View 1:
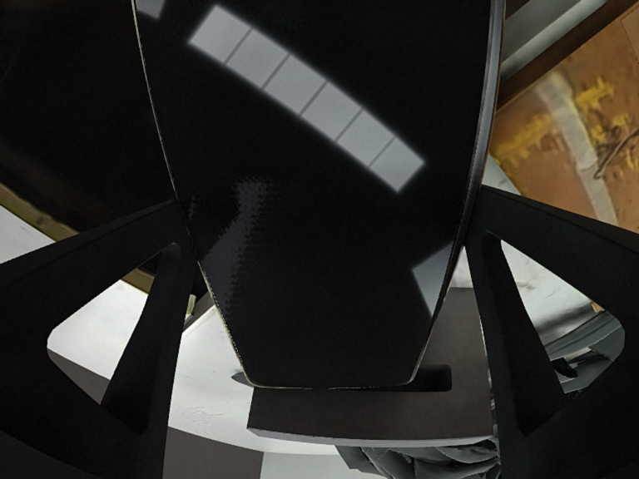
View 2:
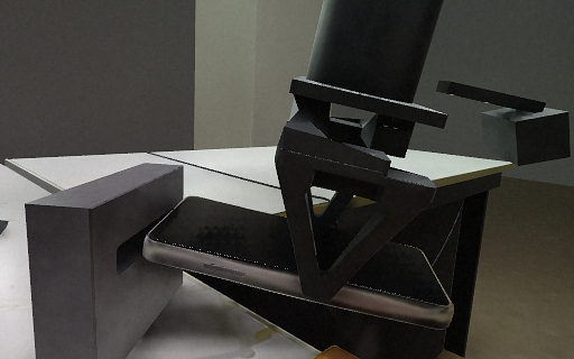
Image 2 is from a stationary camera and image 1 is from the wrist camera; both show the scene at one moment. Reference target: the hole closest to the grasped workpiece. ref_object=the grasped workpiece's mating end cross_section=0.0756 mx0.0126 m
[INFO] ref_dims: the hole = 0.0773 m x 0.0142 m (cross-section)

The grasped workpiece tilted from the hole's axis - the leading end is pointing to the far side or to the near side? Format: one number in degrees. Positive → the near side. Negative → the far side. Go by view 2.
+4
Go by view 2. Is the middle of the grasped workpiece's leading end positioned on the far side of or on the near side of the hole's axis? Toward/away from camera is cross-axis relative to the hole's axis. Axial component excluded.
far side
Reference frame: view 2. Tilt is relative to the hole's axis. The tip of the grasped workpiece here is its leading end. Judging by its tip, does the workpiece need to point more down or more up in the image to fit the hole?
down
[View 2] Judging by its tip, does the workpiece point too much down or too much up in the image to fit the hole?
up
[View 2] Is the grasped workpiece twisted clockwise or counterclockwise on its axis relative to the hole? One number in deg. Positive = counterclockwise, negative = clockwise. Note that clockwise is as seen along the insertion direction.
+5
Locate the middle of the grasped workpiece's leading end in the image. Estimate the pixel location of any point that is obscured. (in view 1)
(331, 378)
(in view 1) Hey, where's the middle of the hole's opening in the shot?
(373, 377)
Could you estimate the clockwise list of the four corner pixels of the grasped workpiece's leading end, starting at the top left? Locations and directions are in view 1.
(258, 366), (404, 364), (408, 386), (255, 388)
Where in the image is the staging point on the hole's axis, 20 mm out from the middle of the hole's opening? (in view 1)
(378, 362)
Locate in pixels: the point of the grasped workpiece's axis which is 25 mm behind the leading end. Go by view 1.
(330, 351)
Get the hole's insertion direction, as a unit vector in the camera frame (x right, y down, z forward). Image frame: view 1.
[0.04, 0.66, 0.75]
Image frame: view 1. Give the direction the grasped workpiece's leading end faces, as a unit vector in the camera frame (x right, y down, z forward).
[0.04, 0.78, 0.63]
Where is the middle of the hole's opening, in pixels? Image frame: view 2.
(151, 235)
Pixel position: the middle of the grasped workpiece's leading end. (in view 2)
(165, 221)
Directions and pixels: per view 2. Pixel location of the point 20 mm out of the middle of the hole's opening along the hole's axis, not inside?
(186, 238)
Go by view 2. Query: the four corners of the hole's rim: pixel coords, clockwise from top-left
(116, 247), (175, 205), (175, 227), (117, 277)
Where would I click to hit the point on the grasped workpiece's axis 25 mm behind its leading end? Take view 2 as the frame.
(206, 231)
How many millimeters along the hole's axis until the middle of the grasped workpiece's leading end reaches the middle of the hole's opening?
1.0 mm
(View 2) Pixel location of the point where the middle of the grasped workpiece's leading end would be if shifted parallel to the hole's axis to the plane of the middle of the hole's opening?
(164, 221)
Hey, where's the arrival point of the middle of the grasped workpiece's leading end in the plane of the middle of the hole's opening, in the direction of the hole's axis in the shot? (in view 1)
(331, 379)
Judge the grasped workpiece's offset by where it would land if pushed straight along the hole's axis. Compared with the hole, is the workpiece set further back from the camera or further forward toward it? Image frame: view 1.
Further forward
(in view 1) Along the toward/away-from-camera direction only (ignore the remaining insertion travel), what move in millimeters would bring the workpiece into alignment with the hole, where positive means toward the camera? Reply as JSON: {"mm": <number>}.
{"mm": -4.4}
